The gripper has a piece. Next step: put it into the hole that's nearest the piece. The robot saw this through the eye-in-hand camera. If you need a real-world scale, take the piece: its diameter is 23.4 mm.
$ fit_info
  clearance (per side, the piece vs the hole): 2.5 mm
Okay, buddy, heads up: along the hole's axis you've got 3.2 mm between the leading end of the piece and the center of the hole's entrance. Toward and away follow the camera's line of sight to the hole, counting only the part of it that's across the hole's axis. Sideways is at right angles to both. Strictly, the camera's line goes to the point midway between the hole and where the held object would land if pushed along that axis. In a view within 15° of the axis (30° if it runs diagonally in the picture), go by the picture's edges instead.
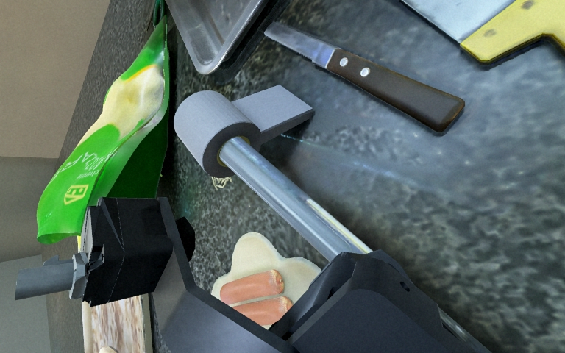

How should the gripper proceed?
Swing the piece's rear end 5° to the left and 10° toward the viewer, pivoting on its leading end. Move the piece 8.7 mm away from the viewer. Then slide it straight in.

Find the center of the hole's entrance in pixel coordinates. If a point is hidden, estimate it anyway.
[234, 151]

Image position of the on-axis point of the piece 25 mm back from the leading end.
[253, 168]

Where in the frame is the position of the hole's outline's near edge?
[226, 142]

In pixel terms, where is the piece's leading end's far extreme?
[236, 154]

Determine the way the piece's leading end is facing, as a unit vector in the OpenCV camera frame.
[-0.72, -0.62, 0.30]

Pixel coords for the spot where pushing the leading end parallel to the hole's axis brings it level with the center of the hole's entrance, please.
[229, 146]

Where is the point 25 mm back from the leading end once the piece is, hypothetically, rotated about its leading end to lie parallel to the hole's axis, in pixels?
[249, 168]
